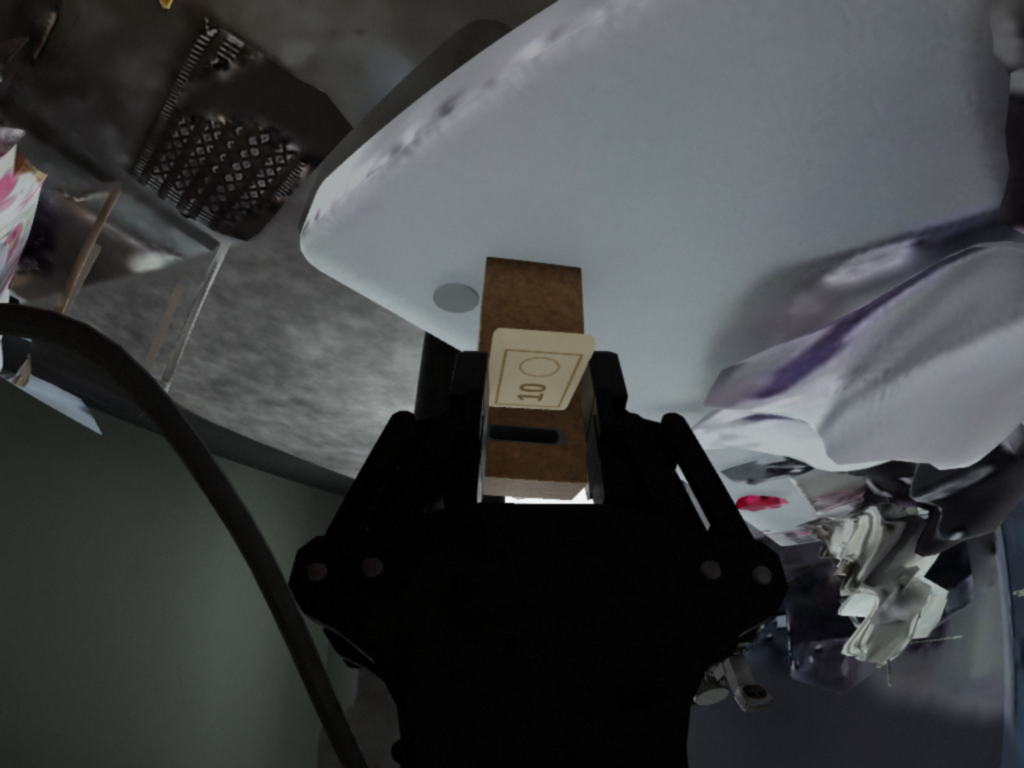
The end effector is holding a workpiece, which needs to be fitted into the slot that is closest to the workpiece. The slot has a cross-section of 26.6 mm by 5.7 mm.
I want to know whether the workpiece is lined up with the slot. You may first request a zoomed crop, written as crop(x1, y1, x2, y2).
crop(400, 280, 620, 500)
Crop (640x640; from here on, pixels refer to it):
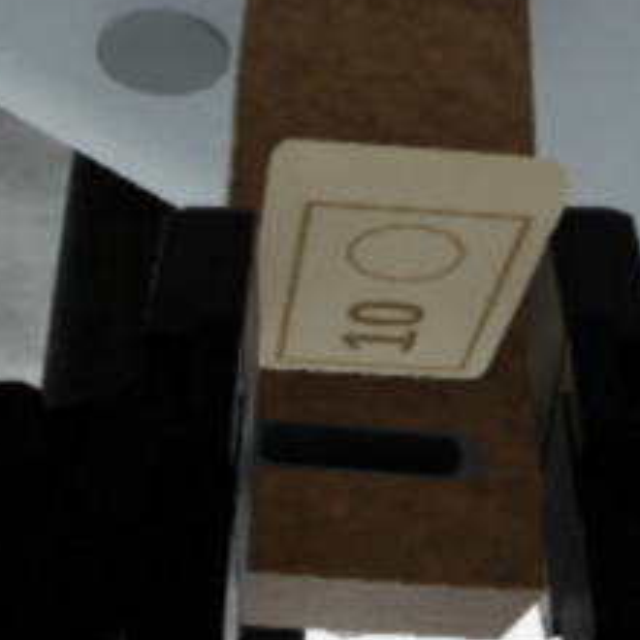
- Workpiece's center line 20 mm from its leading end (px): (393, 266)
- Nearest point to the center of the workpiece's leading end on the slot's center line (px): (412, 325)
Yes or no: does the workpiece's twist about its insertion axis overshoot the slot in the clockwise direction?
No
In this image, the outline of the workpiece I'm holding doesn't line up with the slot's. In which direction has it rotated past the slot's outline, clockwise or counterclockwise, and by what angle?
Counterclockwise, 2°.
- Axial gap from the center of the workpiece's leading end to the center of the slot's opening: 37.5 mm
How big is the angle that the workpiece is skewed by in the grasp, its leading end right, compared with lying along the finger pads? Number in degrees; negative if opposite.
-7
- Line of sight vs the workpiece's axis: 27 degrees
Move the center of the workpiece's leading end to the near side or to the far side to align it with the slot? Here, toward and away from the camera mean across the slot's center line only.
Far side
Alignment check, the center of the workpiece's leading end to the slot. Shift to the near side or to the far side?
Far side
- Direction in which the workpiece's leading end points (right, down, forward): [-0.11, 0.46, 0.88]
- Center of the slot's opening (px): (361, 449)
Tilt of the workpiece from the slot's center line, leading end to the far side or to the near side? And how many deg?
1 degree to the near side
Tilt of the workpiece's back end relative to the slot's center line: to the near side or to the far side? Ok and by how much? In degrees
1 degree to the far side
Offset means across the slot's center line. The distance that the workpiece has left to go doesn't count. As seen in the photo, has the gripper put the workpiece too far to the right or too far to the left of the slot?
It has put it too far to the left.
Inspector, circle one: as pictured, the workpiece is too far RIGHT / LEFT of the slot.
Left
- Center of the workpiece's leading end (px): (365, 357)
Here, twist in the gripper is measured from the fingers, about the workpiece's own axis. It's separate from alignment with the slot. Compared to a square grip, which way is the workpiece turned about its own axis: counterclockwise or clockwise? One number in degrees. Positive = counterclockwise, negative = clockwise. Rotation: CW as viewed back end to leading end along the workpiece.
1
